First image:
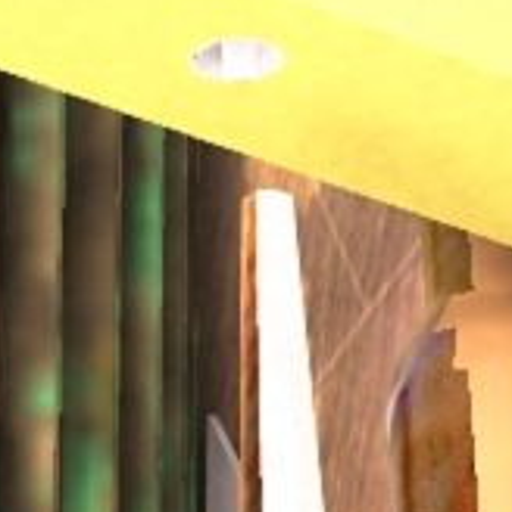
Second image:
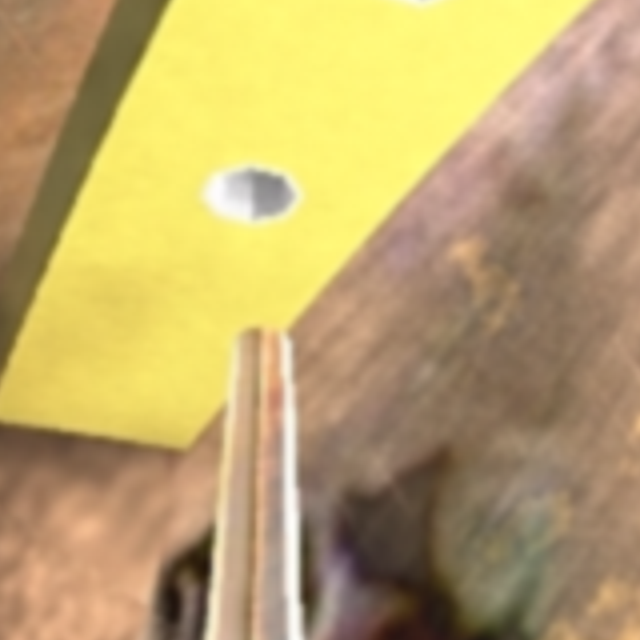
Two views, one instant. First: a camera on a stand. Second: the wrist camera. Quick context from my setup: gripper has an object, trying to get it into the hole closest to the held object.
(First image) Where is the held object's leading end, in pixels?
[267, 201]

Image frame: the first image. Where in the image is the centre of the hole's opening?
[236, 59]

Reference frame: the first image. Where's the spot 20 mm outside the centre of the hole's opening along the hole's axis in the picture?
[242, 218]

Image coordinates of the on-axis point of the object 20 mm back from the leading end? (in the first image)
[275, 365]

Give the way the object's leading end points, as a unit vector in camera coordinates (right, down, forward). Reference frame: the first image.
[-0.05, -0.89, 0.45]

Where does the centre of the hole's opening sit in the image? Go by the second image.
[251, 195]

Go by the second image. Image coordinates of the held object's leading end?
[262, 340]

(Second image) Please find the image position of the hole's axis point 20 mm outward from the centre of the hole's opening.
[247, 342]

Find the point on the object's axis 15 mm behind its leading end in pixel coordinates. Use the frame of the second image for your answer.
[258, 464]

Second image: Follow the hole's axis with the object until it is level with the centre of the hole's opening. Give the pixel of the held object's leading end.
[264, 208]

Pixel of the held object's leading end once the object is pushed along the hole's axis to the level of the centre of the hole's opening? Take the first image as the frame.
[261, 56]

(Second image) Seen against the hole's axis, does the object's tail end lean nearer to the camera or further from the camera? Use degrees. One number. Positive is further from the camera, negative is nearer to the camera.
0

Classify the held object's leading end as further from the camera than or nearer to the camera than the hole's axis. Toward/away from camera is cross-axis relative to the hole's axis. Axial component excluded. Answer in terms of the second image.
Further

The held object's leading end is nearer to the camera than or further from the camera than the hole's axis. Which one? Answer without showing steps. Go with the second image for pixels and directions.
Further

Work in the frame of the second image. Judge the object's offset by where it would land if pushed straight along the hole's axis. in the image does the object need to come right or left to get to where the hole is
left

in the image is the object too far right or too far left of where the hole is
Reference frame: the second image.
too far right
